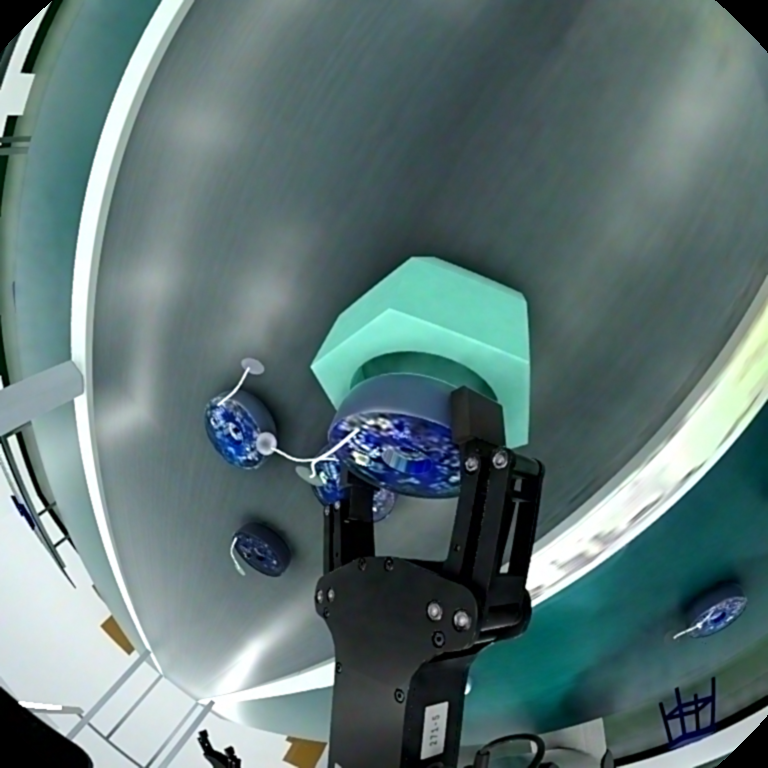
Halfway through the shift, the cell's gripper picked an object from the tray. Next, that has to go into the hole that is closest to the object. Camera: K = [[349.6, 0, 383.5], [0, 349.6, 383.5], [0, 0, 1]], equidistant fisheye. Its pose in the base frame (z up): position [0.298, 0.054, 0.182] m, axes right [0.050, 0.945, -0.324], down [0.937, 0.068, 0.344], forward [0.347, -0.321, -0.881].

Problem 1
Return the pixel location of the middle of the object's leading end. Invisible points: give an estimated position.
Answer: (417,421)
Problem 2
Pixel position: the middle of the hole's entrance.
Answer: (422,407)
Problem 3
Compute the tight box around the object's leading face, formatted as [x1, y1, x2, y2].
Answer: [348, 370, 489, 459]
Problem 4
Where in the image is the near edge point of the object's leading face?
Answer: (429,373)
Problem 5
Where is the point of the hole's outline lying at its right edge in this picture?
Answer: (496,426)
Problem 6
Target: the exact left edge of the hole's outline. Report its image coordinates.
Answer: (349,389)
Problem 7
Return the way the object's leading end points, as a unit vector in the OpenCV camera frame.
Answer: [0.27, -0.73, 0.63]
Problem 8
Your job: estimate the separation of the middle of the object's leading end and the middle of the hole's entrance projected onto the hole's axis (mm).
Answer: 7.8 mm
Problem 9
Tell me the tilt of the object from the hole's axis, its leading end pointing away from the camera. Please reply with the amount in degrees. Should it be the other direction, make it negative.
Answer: 0.7
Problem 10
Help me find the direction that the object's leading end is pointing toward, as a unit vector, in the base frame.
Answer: [-0.45, 0.00, -0.89]
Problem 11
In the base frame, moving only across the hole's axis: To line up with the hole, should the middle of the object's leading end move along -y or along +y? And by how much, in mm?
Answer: +y, 0.7 mm
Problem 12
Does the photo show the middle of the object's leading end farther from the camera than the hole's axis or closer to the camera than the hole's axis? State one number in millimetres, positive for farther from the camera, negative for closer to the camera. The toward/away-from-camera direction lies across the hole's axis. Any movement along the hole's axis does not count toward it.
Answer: 0.0
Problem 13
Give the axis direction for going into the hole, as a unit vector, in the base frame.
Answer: [-0.46, 0.00, -0.89]
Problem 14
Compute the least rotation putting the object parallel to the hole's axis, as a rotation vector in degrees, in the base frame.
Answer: [0, 1, 0]
